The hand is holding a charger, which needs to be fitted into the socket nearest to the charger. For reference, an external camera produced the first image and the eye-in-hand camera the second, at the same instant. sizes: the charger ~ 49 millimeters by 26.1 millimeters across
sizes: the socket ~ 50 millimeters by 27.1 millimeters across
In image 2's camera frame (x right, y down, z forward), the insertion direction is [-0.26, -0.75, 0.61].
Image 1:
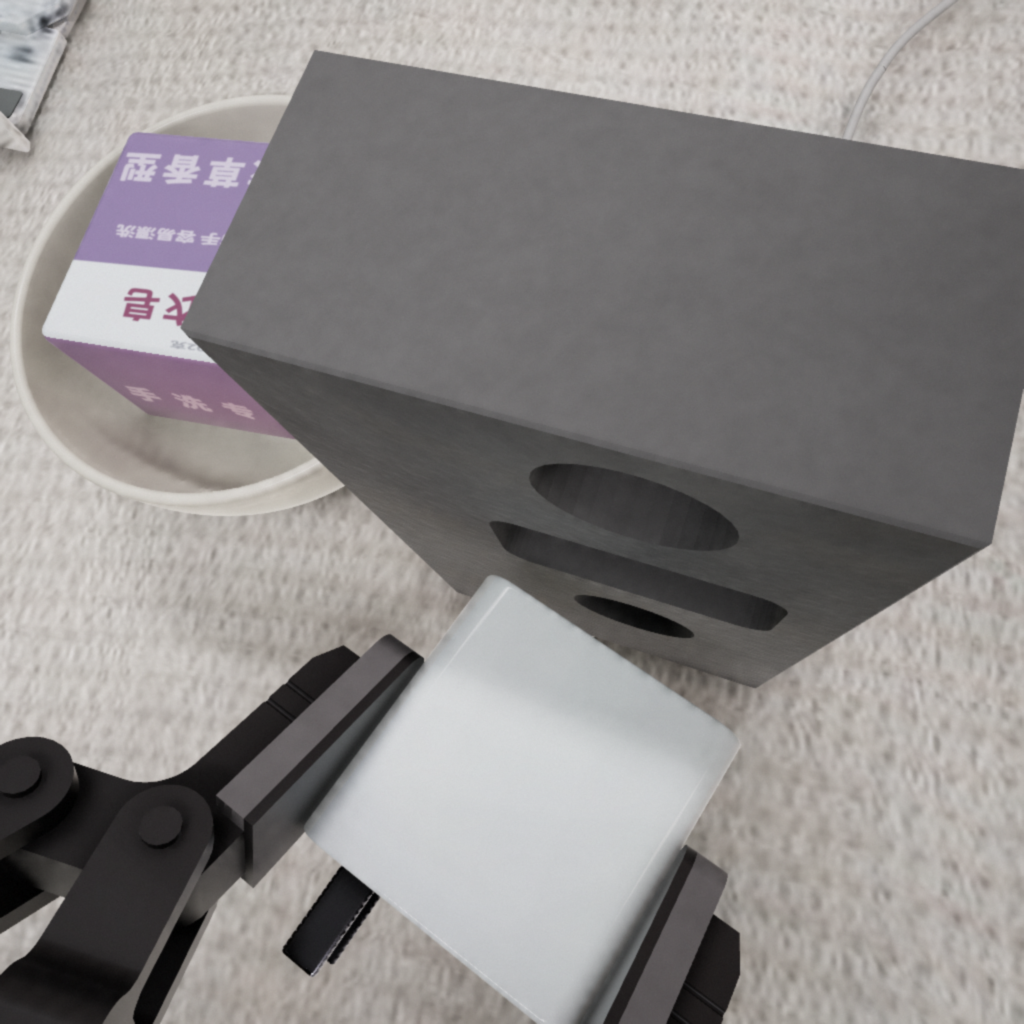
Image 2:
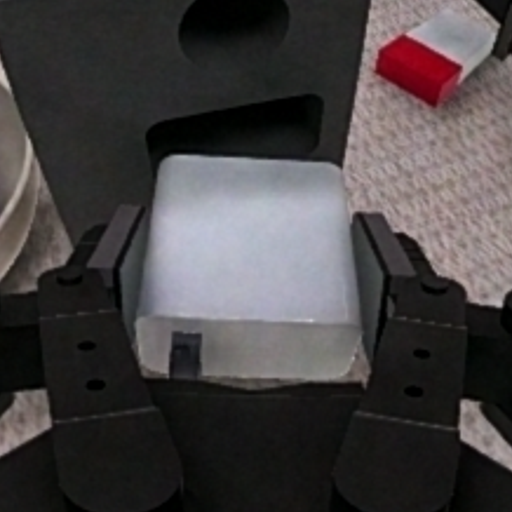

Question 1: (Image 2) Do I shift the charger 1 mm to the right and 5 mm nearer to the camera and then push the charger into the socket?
No. Tilt the charger's back end 13° to the right and 11° further from the camera, pivoting on its leading end. Roll it 4° anticlockwise, as seen from its back end. Then make that move, and slide it straight in.
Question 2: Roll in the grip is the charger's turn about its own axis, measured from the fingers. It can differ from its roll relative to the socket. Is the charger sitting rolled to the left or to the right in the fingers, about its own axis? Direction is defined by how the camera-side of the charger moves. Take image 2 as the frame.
right
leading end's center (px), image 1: (606, 665)
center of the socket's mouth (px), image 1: (632, 577)
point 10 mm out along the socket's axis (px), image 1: (615, 633)
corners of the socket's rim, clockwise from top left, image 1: (483, 515), (794, 607), (766, 634), (507, 555)
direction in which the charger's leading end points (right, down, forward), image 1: [0.57, -0.77, 0.29]
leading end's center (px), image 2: (250, 192)
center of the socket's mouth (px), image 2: (237, 140)
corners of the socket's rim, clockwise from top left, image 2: (142, 124), (325, 90), (317, 154), (154, 187)
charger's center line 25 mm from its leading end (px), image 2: (248, 265)
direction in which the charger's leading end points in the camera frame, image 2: [0.01, -0.69, 0.73]
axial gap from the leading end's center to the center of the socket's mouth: 15 mm
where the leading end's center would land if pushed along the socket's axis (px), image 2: (236, 151)
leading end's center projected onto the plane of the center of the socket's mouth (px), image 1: (631, 583)
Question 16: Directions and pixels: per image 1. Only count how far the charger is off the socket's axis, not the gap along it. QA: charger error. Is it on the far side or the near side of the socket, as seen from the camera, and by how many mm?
Far side, 5 mm
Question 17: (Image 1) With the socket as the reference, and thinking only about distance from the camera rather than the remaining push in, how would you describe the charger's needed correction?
Closer to the camera
